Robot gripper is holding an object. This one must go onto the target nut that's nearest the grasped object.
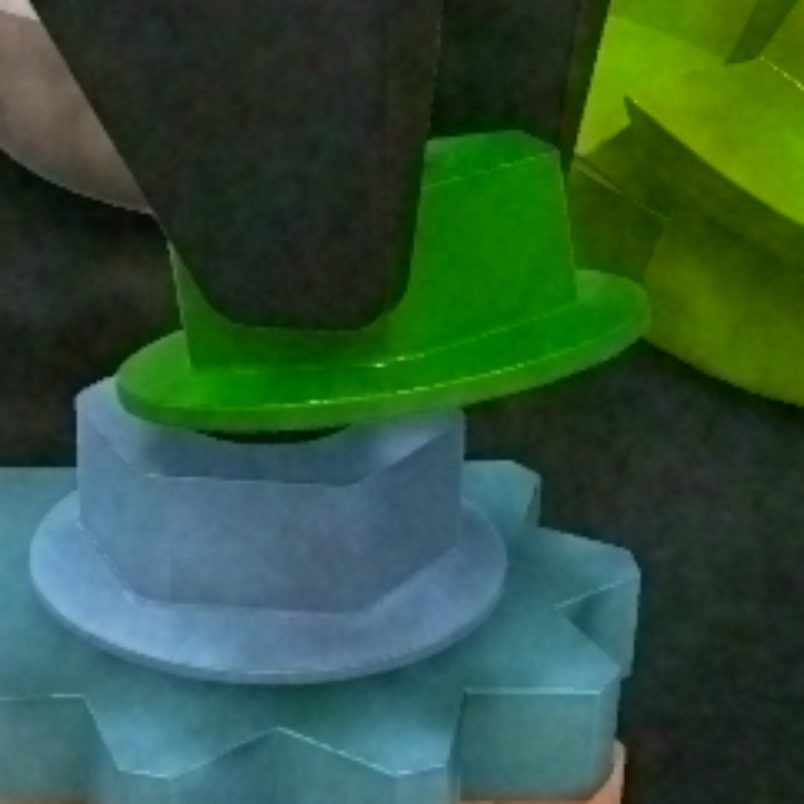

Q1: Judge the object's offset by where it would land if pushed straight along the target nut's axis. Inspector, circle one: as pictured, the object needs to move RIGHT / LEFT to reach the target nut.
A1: Left
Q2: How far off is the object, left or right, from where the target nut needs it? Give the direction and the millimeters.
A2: 7.3 mm right
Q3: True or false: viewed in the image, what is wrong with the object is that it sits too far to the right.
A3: True
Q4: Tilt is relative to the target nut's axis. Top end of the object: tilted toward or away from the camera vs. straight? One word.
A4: away
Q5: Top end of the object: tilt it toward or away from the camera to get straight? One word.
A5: toward
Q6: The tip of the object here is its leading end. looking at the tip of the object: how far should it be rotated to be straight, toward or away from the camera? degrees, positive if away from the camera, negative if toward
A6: +9°
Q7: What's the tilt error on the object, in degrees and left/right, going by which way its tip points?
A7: 10° right
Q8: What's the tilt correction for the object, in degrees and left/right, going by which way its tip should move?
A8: 10° left
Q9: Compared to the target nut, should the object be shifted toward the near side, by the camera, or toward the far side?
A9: Toward the far side, 6.2 mm.
